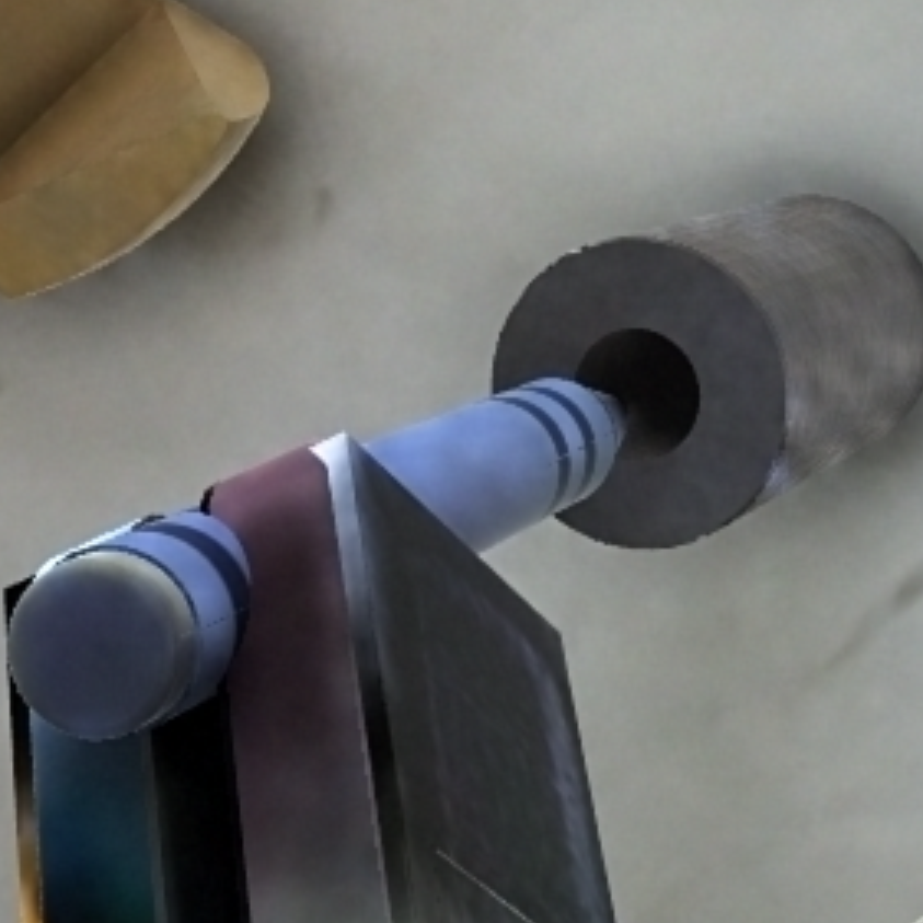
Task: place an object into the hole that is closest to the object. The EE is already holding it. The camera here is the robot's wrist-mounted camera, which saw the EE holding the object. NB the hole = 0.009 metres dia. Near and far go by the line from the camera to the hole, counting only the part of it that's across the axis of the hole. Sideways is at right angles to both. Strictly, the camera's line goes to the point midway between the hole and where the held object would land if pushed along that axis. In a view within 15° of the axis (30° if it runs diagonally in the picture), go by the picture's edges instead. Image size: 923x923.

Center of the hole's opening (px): (636, 394)
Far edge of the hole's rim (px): (578, 417)
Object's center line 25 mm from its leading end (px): (496, 468)
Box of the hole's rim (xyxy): [573, 328, 699, 460]
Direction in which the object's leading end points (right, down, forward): [0.24, -0.04, 0.97]
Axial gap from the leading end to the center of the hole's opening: 7.1 mm
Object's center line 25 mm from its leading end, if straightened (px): (467, 475)
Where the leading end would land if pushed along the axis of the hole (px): (636, 406)
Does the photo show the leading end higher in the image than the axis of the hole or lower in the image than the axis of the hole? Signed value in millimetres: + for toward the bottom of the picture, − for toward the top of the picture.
+0.8
